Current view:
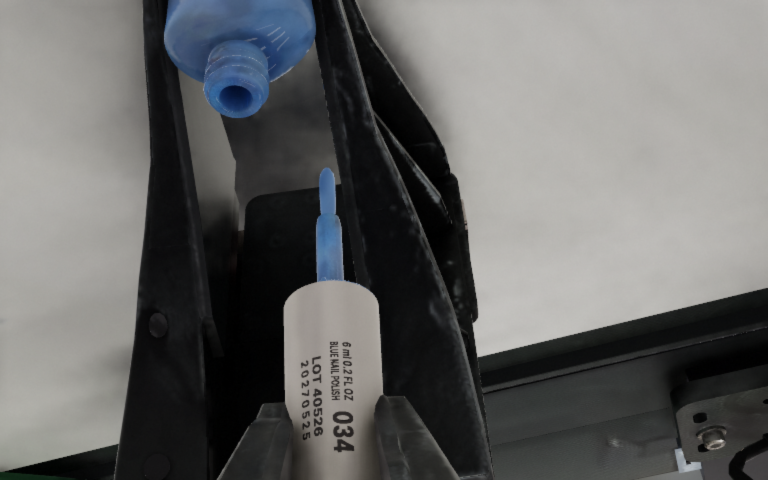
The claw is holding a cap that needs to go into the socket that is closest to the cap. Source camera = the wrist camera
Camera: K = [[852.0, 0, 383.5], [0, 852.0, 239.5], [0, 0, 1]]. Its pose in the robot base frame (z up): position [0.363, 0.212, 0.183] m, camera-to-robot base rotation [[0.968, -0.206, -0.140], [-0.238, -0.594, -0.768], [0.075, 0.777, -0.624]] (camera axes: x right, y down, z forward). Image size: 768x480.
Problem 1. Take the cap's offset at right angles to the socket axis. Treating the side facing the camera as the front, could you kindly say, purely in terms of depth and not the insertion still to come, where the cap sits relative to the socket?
Behind it
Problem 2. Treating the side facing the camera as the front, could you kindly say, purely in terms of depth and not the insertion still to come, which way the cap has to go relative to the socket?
Toward the front
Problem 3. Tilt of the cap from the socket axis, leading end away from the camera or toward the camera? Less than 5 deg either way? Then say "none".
none
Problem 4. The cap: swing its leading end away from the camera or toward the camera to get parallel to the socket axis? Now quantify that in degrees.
Toward, 1 deg
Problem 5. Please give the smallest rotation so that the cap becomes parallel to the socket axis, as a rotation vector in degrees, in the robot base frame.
[1, 0, 0]
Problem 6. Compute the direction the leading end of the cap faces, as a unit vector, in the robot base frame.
[0.00, -0.02, -1.00]
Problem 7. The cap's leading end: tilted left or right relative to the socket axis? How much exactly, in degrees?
Right, 1 deg
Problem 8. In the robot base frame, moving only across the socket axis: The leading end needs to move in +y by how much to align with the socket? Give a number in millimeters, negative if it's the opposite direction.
16
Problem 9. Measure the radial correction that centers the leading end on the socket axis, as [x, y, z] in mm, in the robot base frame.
[-13.3, 16.4, 0.0]
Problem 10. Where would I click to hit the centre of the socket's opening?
(235, 98)
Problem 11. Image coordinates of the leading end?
(326, 169)
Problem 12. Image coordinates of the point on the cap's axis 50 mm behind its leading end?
(333, 386)
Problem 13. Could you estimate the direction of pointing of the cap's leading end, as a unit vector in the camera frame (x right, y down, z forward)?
[-0.07, -0.76, 0.64]
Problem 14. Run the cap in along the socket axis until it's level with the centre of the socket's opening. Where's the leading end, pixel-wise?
(325, 140)
